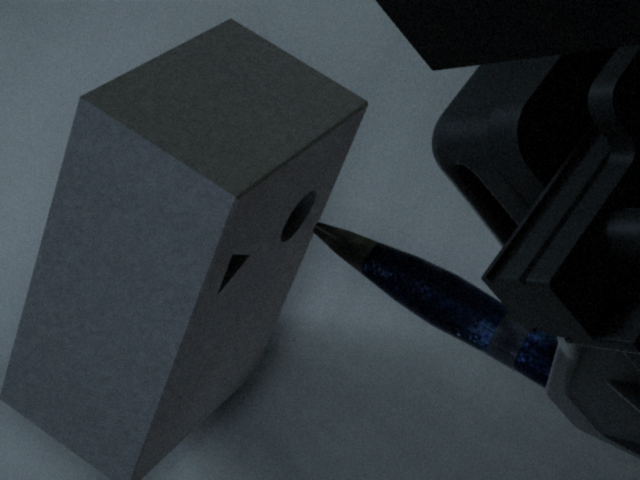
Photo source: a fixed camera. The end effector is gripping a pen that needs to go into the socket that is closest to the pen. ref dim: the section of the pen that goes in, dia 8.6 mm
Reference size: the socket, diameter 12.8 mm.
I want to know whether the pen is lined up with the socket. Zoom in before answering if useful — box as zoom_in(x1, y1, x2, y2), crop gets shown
zoom_in(230, 140, 440, 350)
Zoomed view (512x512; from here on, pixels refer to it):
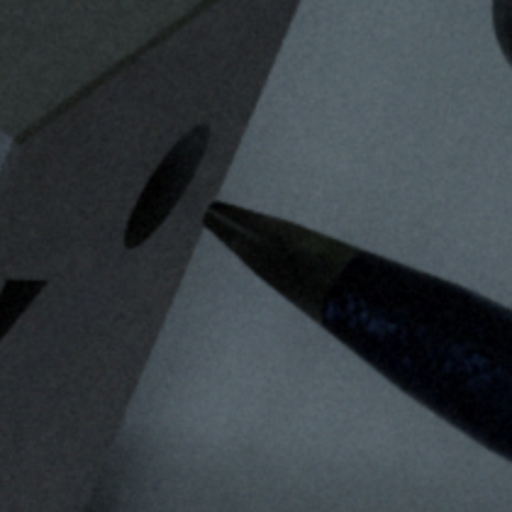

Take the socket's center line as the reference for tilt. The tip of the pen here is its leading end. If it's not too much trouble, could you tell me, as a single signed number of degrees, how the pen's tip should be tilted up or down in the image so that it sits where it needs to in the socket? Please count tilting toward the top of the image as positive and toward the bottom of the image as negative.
+3°

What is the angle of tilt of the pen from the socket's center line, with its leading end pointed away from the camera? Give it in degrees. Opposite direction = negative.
+8

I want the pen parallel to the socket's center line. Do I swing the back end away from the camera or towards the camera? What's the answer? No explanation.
Away

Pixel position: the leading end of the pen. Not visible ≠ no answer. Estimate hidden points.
[210, 212]

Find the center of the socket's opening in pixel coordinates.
[167, 186]

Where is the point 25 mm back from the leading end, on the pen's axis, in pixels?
[452, 350]

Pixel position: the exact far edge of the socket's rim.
[182, 195]

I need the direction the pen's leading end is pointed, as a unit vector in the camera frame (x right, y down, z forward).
[-0.81, -0.47, 0.35]

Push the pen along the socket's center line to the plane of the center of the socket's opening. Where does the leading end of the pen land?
[168, 185]
